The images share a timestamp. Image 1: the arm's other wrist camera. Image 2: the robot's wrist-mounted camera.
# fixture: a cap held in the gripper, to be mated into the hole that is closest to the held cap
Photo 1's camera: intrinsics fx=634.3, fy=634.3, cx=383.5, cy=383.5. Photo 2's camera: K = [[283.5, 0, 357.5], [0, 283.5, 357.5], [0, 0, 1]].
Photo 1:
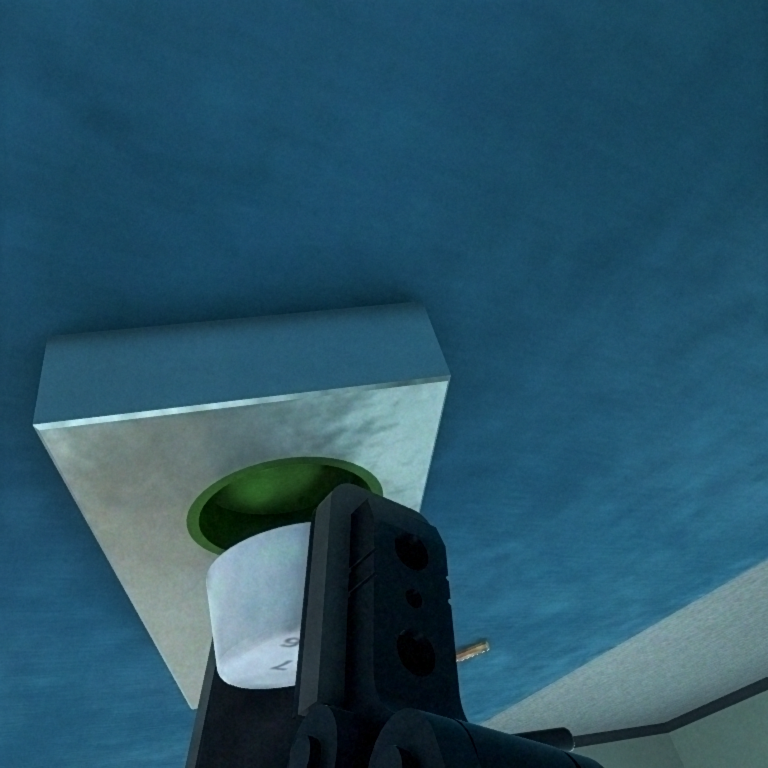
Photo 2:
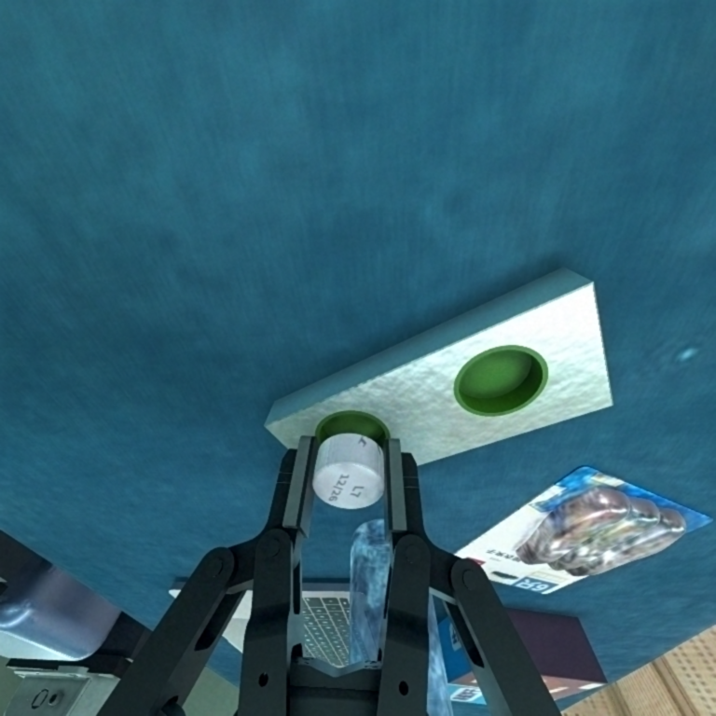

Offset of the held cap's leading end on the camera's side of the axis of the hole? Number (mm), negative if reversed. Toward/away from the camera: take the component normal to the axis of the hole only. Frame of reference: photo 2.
-0.6
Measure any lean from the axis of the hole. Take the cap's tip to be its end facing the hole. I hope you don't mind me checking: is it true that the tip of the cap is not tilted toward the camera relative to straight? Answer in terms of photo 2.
Yes
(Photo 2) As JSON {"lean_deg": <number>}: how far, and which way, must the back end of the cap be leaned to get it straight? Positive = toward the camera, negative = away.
{"lean_deg": -3}
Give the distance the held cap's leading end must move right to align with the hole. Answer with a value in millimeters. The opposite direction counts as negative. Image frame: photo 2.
0.1
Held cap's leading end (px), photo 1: [293, 564]
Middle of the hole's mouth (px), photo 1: [288, 514]
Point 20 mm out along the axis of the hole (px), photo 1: [301, 610]
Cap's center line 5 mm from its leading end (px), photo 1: [297, 589]
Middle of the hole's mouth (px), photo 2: [352, 438]
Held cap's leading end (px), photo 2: [350, 456]
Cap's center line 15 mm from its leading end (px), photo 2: [348, 484]
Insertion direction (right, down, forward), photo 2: [0.05, -0.54, 0.84]
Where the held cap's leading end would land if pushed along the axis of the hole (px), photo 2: [352, 439]
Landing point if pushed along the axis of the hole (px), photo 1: [286, 513]
